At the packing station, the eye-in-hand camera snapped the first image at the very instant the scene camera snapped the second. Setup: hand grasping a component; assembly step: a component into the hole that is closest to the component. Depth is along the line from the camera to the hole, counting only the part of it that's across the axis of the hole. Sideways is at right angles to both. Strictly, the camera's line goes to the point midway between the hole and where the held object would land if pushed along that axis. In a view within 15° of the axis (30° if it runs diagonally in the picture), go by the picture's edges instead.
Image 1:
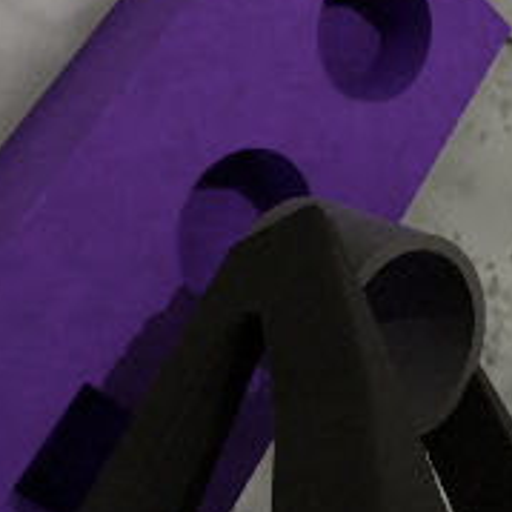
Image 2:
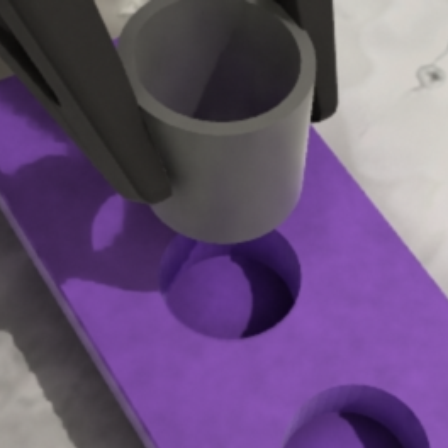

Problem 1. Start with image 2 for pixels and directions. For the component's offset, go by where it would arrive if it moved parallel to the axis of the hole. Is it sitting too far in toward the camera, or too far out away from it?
Too far out away from it

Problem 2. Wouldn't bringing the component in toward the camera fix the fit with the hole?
Yes

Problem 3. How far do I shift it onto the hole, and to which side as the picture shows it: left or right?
1 mm to the right

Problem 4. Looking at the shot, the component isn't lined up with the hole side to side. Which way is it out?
Left
